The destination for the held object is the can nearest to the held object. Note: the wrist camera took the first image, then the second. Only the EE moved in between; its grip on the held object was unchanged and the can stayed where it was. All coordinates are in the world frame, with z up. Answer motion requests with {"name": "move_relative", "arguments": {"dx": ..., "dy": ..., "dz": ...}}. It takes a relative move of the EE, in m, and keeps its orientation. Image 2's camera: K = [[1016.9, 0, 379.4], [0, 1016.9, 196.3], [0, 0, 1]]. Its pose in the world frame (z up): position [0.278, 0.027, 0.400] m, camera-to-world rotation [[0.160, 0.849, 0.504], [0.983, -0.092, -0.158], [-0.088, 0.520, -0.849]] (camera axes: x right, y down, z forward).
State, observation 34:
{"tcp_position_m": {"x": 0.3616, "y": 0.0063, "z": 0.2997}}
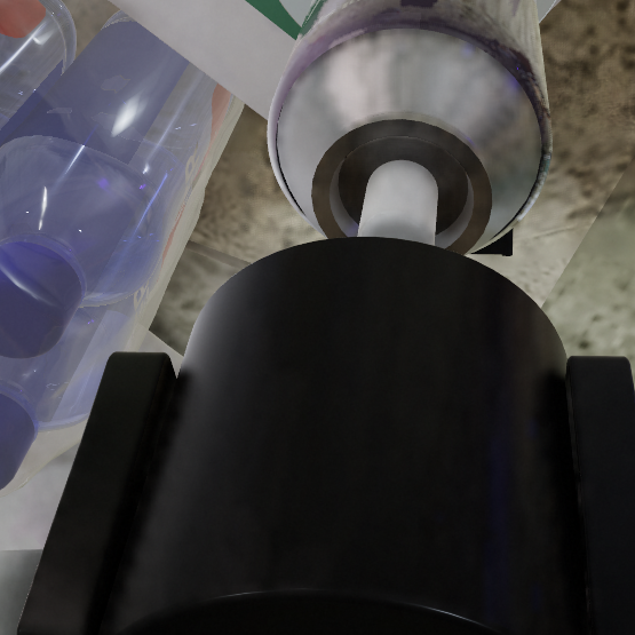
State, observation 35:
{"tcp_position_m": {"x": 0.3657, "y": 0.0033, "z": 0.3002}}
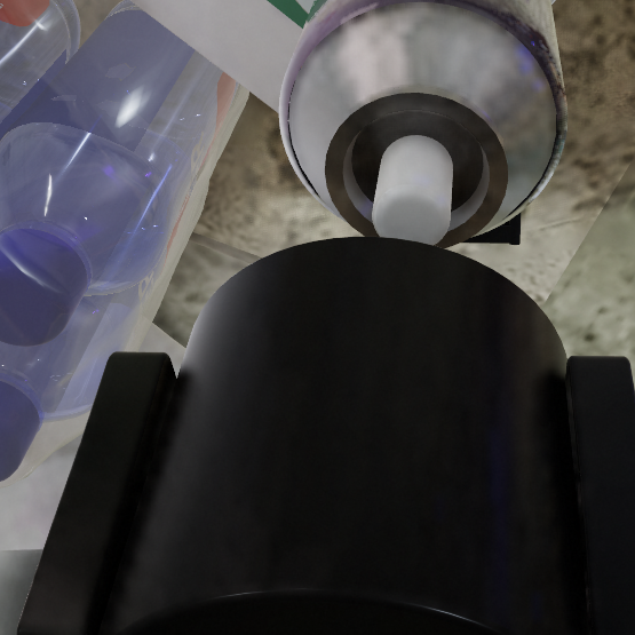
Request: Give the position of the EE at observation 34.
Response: {"x": 0.3616, "y": 0.0063, "z": 0.2997}

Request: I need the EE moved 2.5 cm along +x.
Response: {"name": "move_relative", "arguments": {"dx": 0.0250, "dy": 0.0000, "dz": 0.0000}}
